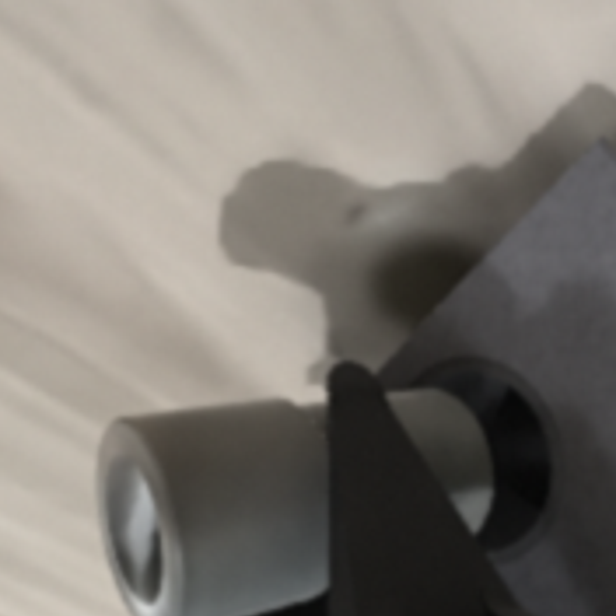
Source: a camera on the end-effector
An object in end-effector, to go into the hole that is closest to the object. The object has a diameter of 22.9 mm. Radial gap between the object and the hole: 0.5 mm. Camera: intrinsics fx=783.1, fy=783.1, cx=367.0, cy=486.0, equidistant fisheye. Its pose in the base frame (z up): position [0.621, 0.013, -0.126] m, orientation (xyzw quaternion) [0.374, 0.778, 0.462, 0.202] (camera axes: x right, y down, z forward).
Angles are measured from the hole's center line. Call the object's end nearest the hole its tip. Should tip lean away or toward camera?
away
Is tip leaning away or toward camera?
toward
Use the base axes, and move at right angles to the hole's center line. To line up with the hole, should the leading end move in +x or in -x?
-x
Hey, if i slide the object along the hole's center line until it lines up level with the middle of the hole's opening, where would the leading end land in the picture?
(449,464)
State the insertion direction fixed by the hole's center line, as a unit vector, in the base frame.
[0.00, 0.87, -0.48]
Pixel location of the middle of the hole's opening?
(470,463)
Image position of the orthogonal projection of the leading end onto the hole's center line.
(459,465)
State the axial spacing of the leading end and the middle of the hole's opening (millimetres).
2.6
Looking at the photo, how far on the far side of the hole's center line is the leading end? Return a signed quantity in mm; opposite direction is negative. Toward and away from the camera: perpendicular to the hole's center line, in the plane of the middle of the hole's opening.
3.4
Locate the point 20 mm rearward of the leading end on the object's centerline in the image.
(309,493)
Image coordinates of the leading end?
(437,467)
